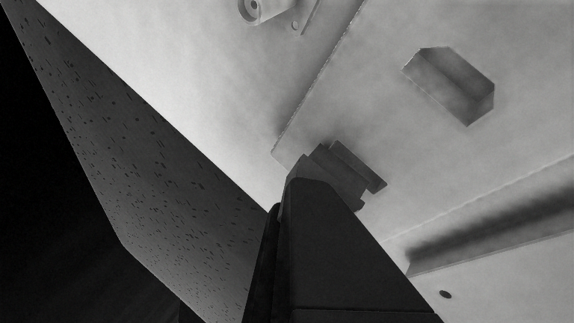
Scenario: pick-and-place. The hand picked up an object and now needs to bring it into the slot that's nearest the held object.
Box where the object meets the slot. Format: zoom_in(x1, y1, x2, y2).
zoom_in(280, 70, 440, 230)
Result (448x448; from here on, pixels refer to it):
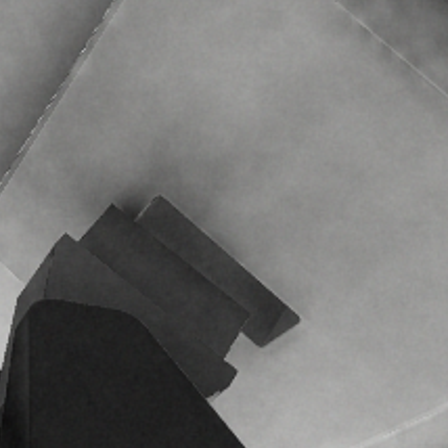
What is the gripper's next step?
Swing the object's tail end 6 deg away from the viewer, pivoting on its leading end. Twist it 3 deg clockwise, as seen from its tail end. Shift the object 3.6 mm to the right and 2.6 mm toward the viewer. Then guide it straight in.
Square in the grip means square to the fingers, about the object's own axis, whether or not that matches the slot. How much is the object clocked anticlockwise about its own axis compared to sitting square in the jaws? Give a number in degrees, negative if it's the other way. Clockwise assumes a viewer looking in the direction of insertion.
-1
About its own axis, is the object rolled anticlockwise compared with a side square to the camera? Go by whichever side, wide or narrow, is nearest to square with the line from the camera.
no
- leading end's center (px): (165, 275)
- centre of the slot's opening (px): (210, 273)
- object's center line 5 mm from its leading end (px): (146, 301)
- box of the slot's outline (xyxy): [125, 194, 301, 348]
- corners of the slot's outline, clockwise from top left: (158, 194), (301, 319), (259, 348), (125, 230)
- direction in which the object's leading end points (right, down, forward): [0.51, -0.53, 0.68]
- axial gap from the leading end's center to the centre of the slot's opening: 1.8 mm
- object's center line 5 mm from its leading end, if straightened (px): (142, 303)
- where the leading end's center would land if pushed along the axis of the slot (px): (173, 265)
